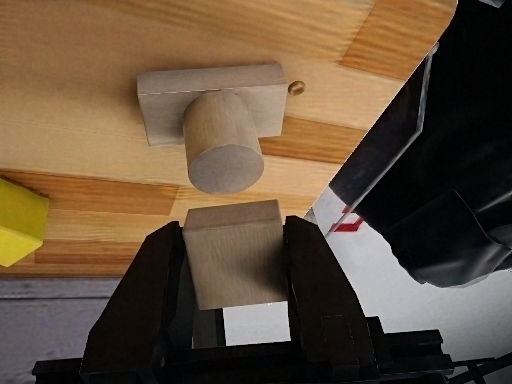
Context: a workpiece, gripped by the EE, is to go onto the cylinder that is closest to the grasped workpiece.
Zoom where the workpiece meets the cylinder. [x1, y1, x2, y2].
[120, 90, 380, 350]
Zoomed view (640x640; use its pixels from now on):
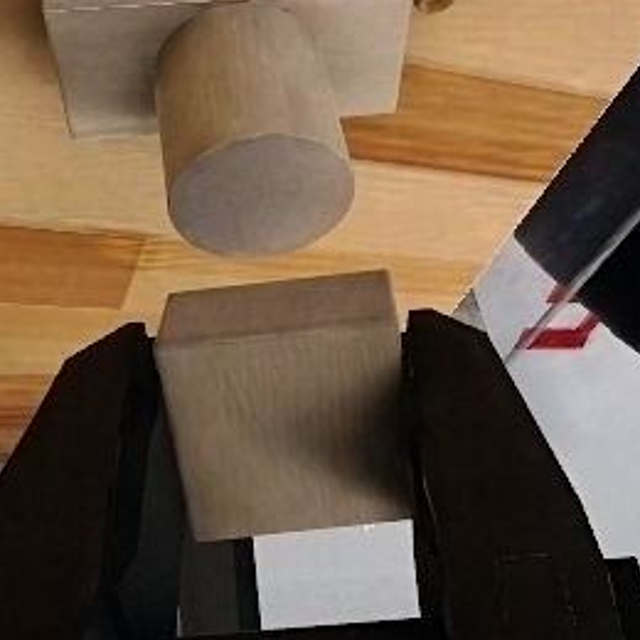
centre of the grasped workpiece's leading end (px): (292, 377)
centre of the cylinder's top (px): (263, 201)
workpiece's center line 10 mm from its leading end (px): (291, 417)
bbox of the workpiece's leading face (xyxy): [165, 265, 409, 478]
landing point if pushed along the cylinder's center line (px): (261, 212)
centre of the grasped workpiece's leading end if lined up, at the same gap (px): (294, 368)
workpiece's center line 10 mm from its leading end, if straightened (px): (304, 442)
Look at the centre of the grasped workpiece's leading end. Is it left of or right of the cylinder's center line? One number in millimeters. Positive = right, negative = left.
-0.5
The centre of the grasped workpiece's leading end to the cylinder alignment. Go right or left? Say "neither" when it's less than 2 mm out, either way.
neither
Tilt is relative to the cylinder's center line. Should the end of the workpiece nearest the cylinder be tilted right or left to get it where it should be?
left
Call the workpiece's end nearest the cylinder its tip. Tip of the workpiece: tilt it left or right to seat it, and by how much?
Left by 6°
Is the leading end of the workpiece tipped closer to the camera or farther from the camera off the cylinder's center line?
farther
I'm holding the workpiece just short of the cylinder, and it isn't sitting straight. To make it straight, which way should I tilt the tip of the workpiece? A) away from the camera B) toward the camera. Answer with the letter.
B
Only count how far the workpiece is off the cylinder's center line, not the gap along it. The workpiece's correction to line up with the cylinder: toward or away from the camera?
Toward
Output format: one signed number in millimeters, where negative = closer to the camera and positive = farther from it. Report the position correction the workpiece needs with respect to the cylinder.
-2.4
